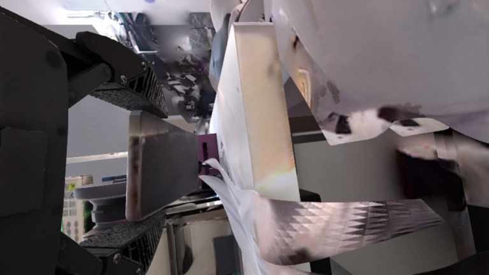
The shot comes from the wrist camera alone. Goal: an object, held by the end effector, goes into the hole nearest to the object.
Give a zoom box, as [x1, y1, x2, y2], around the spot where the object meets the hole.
[110, 90, 280, 260]
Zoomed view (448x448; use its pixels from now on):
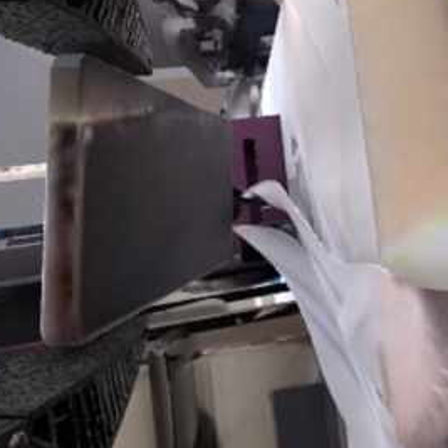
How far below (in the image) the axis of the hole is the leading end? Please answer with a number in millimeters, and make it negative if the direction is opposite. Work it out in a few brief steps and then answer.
Leading end at [225, 190], hole at [252, 182]
Gap along the axis ≈ 194.3 mm
Pushed straight in, it lands at [230, 189]
Its miss has a component of 7.7 px down in the image
Scale that way ≈ 1.15 px/mm
Offset = 7.7 / 1.15 = 6.7 mm
Final answer: 6.7
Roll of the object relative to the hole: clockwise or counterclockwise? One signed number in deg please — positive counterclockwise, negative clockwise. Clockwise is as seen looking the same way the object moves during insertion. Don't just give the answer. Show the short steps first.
Across its leading end, its midline runs from [224, 257] to [225, 124]
Matched to the hole, that would run from [231, 256] to [218, 124]
So it's rolled about 6° clockwise
Final answer: -6
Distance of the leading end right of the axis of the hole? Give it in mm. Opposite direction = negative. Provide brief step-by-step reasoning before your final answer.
Leading end at [225, 190], hole at [252, 182]
Gap along the axis ≈ 194.3 mm
Pushed straight in, it lands at [230, 189]
Its miss has a component of 22.2 px left
Scale that way ≈ 1.16 px/mm
Offset = 22.2 / 1.16 = 19.1 mm
Final answer: -19.1
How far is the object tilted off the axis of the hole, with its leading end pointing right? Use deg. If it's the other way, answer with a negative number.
13
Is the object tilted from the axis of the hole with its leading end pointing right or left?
Right
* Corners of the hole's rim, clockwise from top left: [242, 138], [254, 137], [263, 225], [251, 227]
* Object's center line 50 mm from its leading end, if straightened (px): [222, 190]
